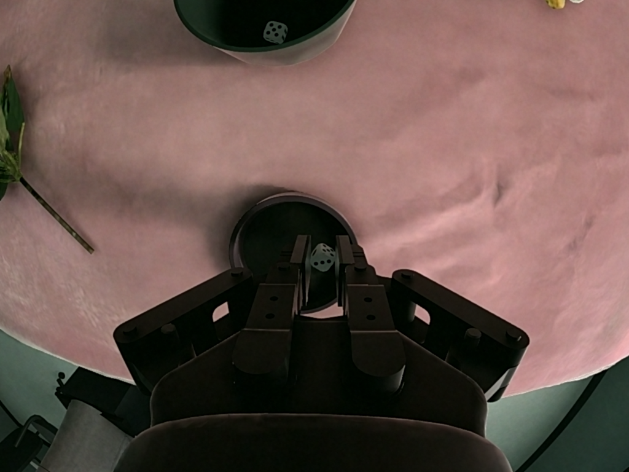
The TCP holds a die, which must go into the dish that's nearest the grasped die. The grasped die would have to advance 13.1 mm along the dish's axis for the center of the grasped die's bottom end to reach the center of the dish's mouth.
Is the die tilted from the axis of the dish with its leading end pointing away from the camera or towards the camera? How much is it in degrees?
towards, 5 degrees
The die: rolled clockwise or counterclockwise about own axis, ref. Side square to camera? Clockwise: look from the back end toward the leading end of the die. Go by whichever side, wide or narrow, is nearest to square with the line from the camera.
clockwise
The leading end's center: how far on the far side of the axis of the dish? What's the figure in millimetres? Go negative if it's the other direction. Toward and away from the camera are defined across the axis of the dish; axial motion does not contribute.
-15.0
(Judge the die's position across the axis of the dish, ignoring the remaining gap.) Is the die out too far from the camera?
No
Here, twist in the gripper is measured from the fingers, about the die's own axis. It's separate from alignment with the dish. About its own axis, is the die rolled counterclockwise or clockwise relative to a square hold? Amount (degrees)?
clockwise, 33 degrees
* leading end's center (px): (323,252)
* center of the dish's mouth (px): (292,261)
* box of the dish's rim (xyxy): [233, 201, 354, 310]
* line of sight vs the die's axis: 30 degrees
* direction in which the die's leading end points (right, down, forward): [0.05, -0.44, 0.90]
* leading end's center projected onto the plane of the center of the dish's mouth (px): (323,243)
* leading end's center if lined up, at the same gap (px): (290,271)
